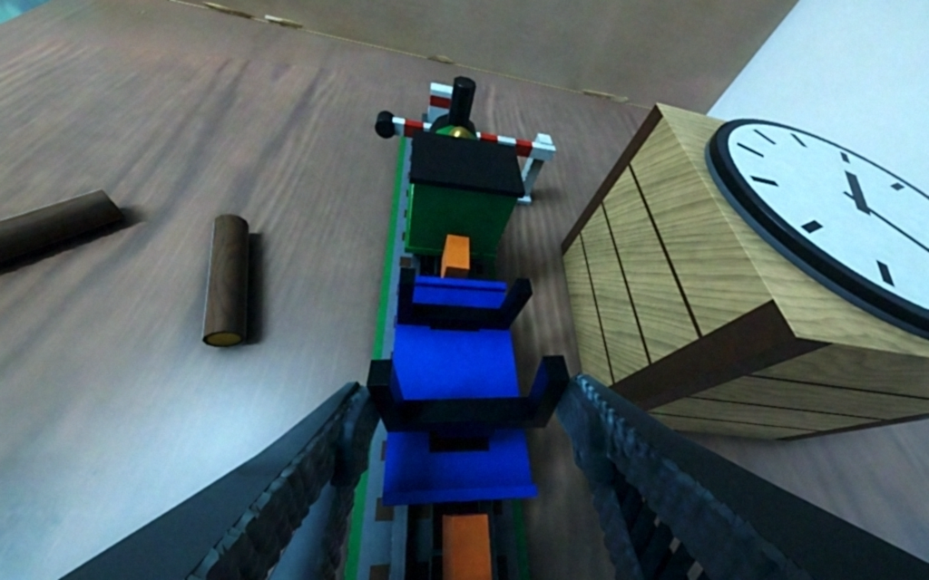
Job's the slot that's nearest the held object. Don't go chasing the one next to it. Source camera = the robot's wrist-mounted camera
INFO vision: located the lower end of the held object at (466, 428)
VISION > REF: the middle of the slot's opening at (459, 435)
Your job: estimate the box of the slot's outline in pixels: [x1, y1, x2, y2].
[431, 421, 486, 449]
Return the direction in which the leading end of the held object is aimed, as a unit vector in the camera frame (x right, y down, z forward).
[-0.01, 0.69, 0.73]
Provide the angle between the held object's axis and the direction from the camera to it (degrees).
19.9°
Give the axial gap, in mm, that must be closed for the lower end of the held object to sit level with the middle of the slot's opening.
Hard to tell from nearly end-on: probably 7 to 22 mm. A look from the side would settle it.
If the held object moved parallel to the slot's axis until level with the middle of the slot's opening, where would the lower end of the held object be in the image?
(459, 434)
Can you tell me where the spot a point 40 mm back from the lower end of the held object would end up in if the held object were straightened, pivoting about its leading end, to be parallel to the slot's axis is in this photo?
(496, 398)
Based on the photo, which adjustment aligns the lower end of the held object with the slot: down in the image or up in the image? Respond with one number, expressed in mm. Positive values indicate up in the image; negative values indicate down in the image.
0
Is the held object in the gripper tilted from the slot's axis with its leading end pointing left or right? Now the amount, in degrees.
right, 10.7°
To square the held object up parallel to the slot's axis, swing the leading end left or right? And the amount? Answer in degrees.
left, 10.7°
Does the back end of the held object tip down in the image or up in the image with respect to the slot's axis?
up
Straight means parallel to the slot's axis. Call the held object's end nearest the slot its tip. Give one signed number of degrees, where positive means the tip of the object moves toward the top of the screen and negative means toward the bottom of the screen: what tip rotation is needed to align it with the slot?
9.3
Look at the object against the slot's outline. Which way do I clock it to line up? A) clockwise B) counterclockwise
B
